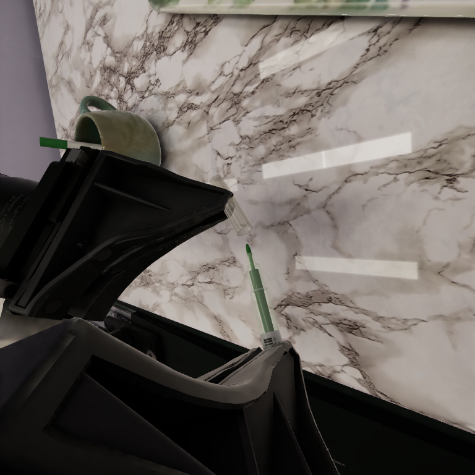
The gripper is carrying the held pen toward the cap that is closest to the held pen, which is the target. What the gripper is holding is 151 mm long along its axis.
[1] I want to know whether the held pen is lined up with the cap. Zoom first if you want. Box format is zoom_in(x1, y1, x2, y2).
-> zoom_in(190, 200, 290, 300)
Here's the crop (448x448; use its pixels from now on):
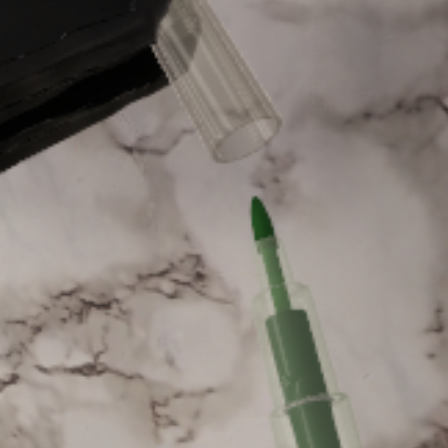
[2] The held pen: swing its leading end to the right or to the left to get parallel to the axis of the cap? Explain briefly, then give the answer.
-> Leading end at (254, 196)
30 mm back along its center line: (315, 430)
If it were straight, that would be at (376, 406)
The difference has a component of 65.2 px to the left
At about 8.63 px/mm, that's 65.2 / 8.63 = 7.6 mm
Its tail end leans asin(7.6 / 30) = 15° that way, so its leading end points to the right
Answer: Left
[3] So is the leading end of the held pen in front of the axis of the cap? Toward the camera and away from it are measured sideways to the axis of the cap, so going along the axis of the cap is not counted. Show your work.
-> Leading end at (254, 196), cap at (247, 139)
Gap along the axis ≈ 8.0 mm
Pushed straight in, it lands at (225, 145)
Its miss has a component of 5.8 px toward the viewer
Scale that way ≈ 3.05 px/mm
Offset = 5.8 / 3.05 = 1.9 mm
Answer: Yes
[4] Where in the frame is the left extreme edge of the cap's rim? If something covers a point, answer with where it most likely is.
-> (218, 156)
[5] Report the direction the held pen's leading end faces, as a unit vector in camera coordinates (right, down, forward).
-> [-0.22, -0.89, 0.39]
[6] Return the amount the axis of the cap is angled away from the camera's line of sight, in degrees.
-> 67°
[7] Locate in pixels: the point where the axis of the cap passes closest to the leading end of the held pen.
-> (276, 189)
